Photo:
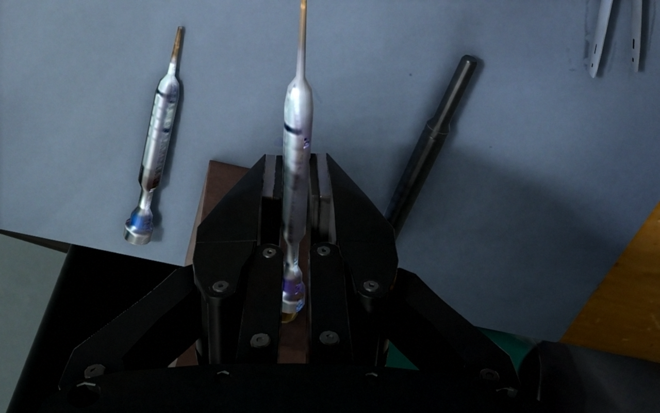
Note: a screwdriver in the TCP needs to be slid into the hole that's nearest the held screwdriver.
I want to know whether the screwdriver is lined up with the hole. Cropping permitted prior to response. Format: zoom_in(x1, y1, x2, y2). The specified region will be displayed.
zoom_in(240, 230, 370, 360)
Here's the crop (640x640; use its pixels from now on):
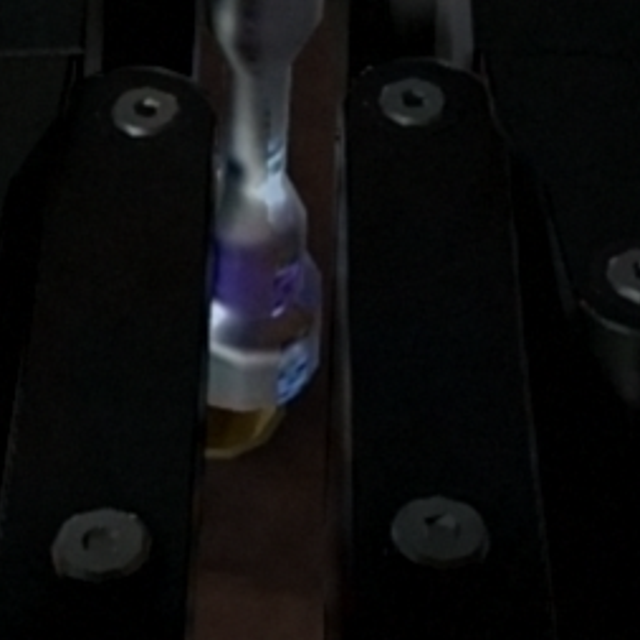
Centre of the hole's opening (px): (187, 378)
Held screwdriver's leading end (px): (243, 350)
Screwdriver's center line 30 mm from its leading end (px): (255, 51)
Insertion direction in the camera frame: [-0.30, 0.75, 0.59]
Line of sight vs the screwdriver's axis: 38 deg
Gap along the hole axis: 4 mm
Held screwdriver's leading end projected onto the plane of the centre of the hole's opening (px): (229, 385)
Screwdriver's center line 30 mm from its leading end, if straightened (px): (365, 32)
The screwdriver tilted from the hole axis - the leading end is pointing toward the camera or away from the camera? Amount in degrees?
Away, 9 deg
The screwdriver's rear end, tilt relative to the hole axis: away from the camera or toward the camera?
Toward
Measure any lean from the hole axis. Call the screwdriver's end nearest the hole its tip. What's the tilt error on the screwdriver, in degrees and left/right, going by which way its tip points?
12° right
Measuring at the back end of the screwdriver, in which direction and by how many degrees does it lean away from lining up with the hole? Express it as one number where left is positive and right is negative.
+12°
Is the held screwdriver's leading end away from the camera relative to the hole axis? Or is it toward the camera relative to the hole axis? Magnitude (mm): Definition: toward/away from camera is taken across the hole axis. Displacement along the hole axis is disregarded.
Away, 1 mm
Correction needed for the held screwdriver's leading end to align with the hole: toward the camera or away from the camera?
Toward
